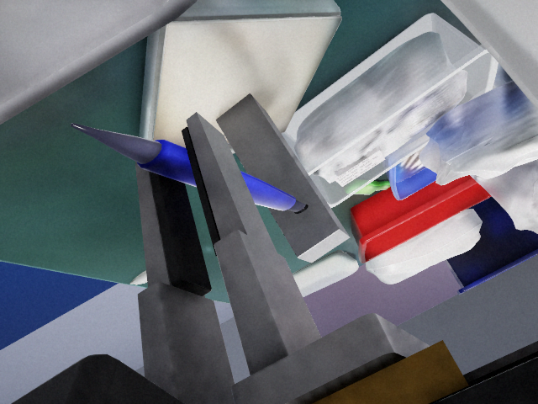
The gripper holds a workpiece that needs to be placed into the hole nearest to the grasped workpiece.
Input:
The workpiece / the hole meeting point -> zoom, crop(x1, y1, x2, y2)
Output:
crop(250, 160, 350, 260)
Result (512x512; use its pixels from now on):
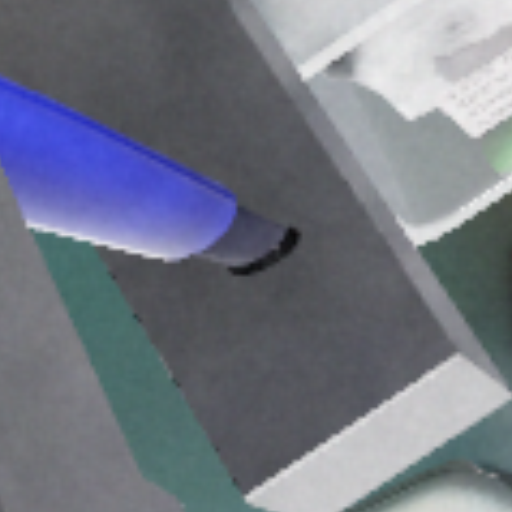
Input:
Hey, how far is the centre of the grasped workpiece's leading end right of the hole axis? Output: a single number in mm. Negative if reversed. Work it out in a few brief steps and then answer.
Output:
Leading end at (263, 248), hole at (263, 251)
Gap along the axis ≈ 10.2 mm
Pushed straight in, it lands at (291, 268)
Its miss has a component of 27.8 px right
Scale that way ≈ 9.06 px/mm
Offset = 27.8 / 9.06 = 3.1 mm
Answer: 3.1
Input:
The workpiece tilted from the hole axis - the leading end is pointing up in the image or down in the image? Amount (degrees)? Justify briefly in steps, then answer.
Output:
Leading end at (263, 248)
50 mm back along its center line: (63, 175)
If it were straight, that would be at (81, 120)
The difference has a component of 52.1 px down in the image
At about 11.9 px/mm, that's 52.1 / 11.9 = 4.4 mm
Its tail end leans asin(4.4 / 50) = 5° that way, so its leading end points up in the image
Answer: Up, 5°
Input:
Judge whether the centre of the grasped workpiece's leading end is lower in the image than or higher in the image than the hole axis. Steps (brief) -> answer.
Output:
Leading end at (263, 248), hole at (263, 251)
Gap along the axis ≈ 10.2 mm
Pushed straight in, it lands at (291, 268)
Its miss has a component of 18.9 px down in the image
Scale that way ≈ 9.18 px/mm
Offset = 18.9 / 9.18 = 2.1 mm
Answer: Lower
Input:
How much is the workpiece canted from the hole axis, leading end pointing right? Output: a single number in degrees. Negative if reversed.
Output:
2
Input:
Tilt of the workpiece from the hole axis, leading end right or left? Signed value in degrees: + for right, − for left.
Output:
2
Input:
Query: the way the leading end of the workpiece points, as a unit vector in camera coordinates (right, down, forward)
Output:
[0.39, 0.13, 0.91]
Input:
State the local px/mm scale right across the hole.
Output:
9.0
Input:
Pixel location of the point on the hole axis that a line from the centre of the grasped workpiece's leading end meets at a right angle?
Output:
(234, 231)
